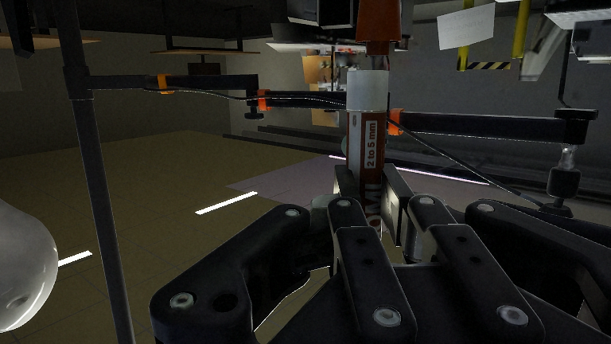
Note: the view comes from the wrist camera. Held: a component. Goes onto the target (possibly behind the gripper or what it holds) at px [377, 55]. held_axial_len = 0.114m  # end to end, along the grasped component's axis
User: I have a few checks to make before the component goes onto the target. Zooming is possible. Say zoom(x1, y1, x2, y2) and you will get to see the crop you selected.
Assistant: zoom(300, 30, 410, 140)
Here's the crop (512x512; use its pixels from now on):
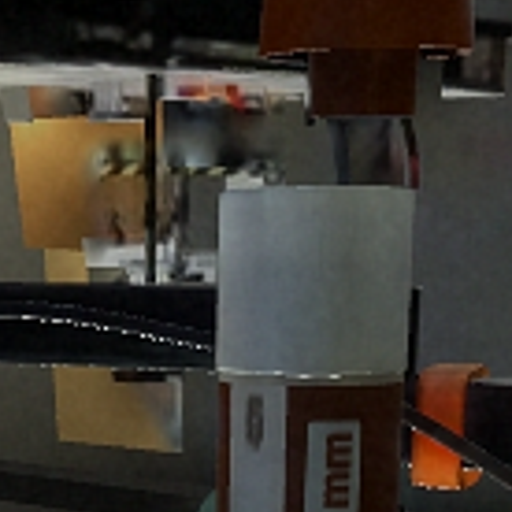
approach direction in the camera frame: [-0.02, -0.96, -0.27]
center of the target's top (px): x=362, y=117
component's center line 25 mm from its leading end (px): x=308, y=459
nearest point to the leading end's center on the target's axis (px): x=359, y=189
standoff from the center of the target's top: 6.2 mm
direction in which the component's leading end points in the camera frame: [-0.01, -0.97, -0.23]
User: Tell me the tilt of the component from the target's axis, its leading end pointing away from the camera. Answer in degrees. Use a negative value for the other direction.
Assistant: 3
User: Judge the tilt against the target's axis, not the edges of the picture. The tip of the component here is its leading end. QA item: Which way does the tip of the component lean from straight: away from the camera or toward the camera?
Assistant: The tip leans 3° away from the camera.
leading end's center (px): x=316, y=189
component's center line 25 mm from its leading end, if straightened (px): x=308, y=457
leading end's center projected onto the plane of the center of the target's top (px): x=318, y=120
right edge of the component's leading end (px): x=414, y=188
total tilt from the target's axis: 3 degrees
